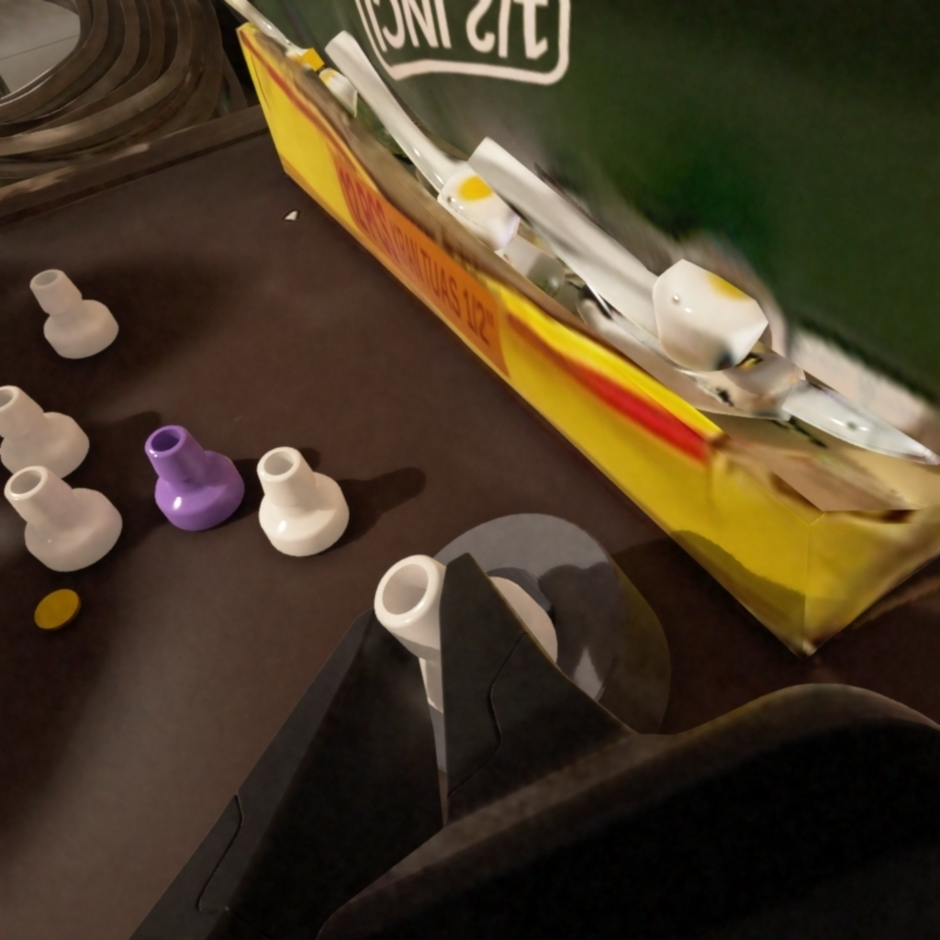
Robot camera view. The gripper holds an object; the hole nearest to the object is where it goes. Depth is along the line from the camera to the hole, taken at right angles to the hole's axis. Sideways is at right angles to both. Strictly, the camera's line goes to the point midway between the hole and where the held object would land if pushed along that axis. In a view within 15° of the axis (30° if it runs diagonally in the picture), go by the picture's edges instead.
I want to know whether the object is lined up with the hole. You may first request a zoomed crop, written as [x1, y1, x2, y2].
[370, 530, 770, 930]
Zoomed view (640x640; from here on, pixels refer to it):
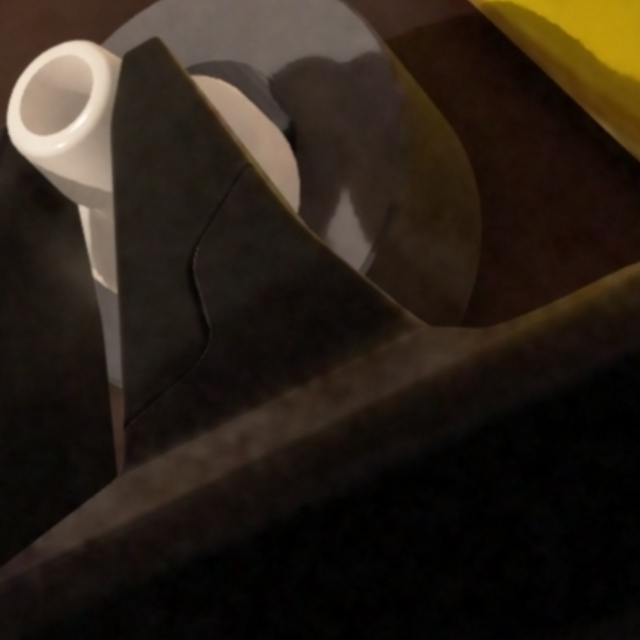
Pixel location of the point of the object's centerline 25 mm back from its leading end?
(75, 109)
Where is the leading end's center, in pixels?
(200, 208)
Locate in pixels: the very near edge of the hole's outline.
(269, 216)
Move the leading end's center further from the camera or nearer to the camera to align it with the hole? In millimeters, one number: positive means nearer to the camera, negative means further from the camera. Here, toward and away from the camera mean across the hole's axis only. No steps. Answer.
-7.3
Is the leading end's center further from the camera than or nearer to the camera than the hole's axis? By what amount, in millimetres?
Nearer, 7.3 mm
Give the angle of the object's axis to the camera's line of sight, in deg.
37 deg
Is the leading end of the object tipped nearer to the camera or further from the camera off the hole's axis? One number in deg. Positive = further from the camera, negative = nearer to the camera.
1
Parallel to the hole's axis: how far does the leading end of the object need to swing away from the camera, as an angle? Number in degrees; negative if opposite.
-1
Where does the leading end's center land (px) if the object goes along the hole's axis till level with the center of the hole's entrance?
(213, 218)
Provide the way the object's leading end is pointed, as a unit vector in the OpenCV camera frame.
[0.51, 0.56, 0.65]
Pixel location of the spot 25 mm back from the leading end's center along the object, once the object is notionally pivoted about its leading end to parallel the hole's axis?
(72, 108)
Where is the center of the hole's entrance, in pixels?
(195, 158)
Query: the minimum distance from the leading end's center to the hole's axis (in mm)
8.3 mm
